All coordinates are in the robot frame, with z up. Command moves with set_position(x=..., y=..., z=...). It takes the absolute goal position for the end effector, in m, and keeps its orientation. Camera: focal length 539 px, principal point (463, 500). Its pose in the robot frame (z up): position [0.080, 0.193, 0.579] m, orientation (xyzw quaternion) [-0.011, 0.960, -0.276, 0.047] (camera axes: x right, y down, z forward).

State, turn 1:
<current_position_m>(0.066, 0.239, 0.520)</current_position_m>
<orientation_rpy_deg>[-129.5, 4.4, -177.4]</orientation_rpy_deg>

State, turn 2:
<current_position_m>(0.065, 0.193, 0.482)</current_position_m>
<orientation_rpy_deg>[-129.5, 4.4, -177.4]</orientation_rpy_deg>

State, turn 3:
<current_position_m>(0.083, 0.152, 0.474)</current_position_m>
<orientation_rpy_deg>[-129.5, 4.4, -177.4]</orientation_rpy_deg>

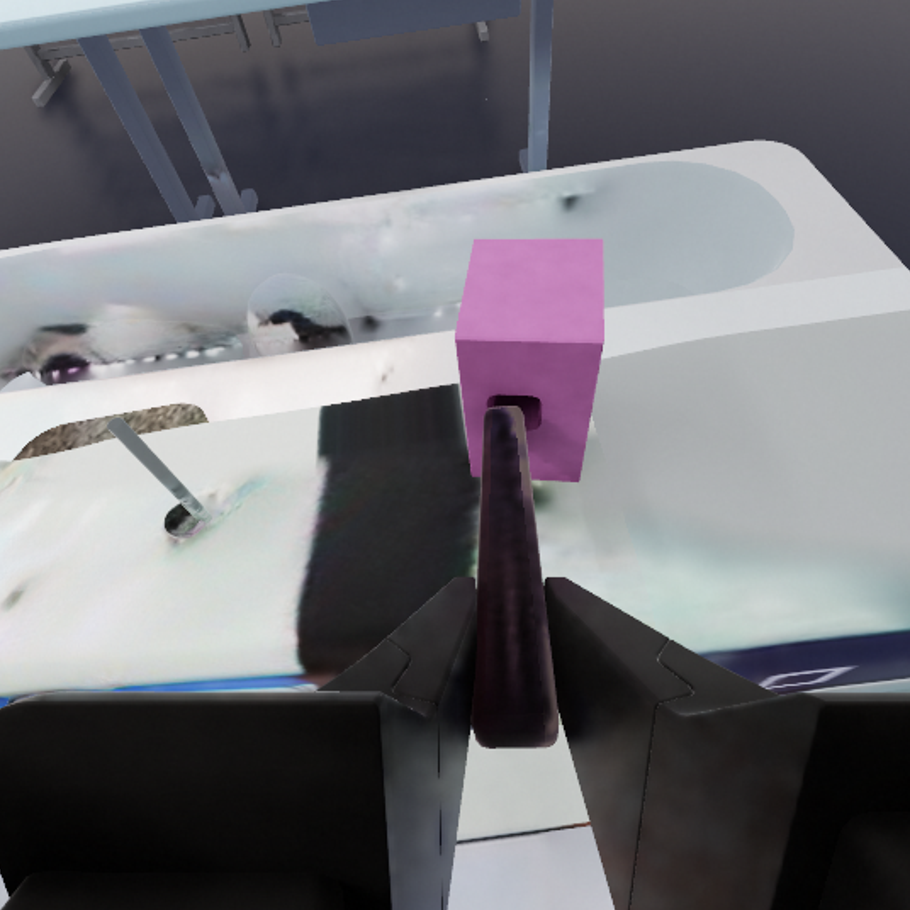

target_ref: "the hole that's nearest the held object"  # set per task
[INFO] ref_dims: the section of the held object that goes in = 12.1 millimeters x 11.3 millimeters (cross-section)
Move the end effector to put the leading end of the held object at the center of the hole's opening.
set_position(x=0.080, y=0.150, z=0.474)
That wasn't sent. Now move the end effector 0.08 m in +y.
set_position(x=0.083, y=0.232, z=0.474)
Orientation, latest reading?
[-129.5, 4.4, -177.4]
